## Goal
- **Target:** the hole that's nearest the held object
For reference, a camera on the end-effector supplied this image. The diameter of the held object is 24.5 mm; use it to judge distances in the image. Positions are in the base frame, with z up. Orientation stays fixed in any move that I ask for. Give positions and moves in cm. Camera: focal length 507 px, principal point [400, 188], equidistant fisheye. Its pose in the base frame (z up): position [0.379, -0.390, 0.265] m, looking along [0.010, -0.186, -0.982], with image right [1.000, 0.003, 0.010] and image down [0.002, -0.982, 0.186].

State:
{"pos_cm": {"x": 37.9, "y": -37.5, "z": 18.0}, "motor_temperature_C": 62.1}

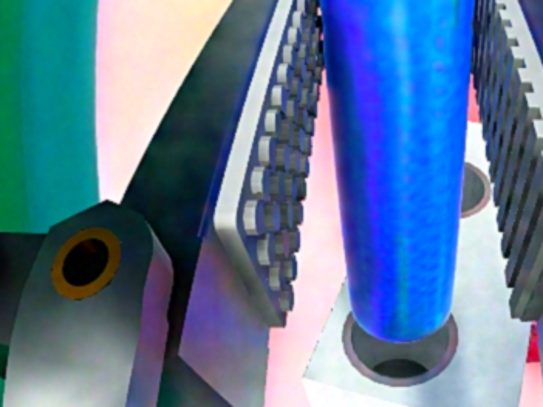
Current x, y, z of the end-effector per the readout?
{"x": 37.9, "y": -37.5, "z": 18.0}
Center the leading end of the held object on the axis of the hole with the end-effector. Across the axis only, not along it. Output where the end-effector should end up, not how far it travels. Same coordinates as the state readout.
{"x": 37.9, "y": -37.5, "z": 18.0}
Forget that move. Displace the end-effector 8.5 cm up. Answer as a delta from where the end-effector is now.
{"x": 0.0, "y": 0.0, "z": 8.5}
